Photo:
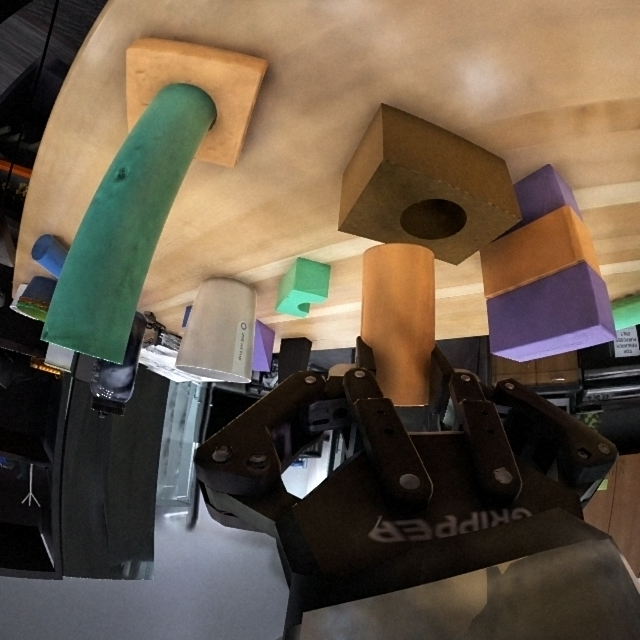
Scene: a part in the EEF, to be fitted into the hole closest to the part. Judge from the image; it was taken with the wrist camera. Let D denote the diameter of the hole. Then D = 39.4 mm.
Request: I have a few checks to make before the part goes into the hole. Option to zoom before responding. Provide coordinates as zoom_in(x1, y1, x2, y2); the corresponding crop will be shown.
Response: zoom_in(230, 80, 570, 420)
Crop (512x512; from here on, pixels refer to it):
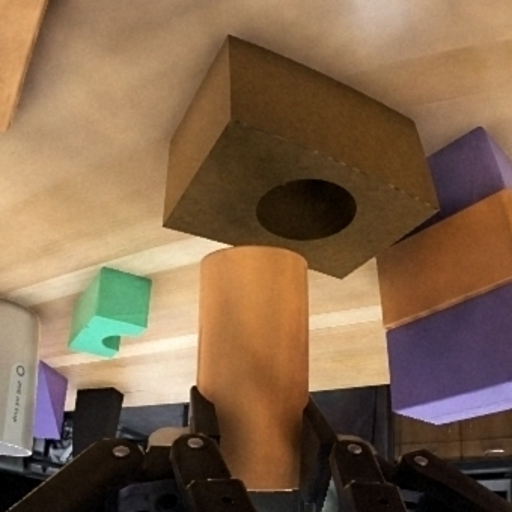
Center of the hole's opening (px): [306, 212]
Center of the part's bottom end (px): [253, 264]
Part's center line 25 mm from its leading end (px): [253, 334]
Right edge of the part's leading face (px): [307, 263]
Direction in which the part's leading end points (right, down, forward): [0.06, -0.99, 0.13]

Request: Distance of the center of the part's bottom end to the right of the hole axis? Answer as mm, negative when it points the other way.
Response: -20.4

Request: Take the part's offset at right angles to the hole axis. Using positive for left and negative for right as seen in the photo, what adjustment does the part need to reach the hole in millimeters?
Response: -20.4 mm

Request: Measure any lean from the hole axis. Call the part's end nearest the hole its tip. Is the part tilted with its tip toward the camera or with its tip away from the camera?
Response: It's tilted 12° with its tip toward the camera.

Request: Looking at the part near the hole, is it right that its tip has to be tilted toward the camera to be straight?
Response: No

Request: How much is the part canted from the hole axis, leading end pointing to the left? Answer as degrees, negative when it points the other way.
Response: -1
